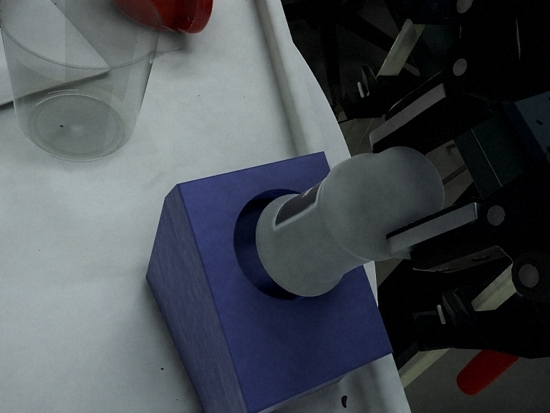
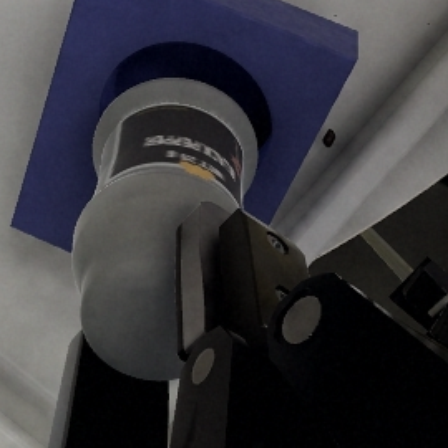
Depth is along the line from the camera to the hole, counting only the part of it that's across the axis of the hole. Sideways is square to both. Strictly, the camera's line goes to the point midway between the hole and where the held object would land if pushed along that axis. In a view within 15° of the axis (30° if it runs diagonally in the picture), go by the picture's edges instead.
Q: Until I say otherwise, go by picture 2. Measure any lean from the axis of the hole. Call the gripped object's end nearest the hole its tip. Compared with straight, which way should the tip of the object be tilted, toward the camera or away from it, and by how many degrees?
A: Toward the camera, 4°
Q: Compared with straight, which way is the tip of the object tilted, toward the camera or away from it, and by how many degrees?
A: Away from the camera, 4°
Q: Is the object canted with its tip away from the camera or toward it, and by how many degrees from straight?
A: Tip away from the camera, 4°
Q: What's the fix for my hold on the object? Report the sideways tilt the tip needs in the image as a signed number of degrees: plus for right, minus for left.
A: 8°
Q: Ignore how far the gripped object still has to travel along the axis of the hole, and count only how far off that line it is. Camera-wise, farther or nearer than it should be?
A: Farther
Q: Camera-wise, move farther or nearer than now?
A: Nearer
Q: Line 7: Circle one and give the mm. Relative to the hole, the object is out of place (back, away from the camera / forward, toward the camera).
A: Back, away from the camera, 3.2 mm
